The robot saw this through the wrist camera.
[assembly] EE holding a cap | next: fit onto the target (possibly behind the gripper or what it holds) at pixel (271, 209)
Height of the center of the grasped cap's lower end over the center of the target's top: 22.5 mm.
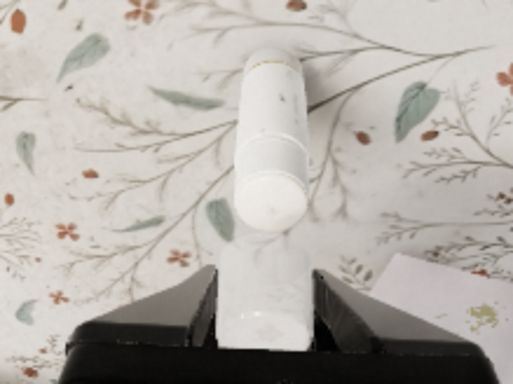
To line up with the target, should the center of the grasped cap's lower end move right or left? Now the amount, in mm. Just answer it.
2 mm right
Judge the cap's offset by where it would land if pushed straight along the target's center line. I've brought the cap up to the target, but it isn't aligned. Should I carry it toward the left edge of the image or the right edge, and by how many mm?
The right edge, 2 mm
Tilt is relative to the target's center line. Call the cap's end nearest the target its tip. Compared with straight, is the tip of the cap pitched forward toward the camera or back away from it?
The tip is pitched forward toward the camera.
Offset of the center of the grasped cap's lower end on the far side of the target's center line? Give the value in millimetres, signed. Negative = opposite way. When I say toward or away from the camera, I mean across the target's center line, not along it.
1
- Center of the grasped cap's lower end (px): [265, 261]
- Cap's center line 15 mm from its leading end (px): [264, 306]
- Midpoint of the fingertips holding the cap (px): [263, 291]
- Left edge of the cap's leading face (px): [219, 260]
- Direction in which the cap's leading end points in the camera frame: [0.00, -0.84, 0.54]
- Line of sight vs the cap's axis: 54°
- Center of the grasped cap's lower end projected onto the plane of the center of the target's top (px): [266, 210]
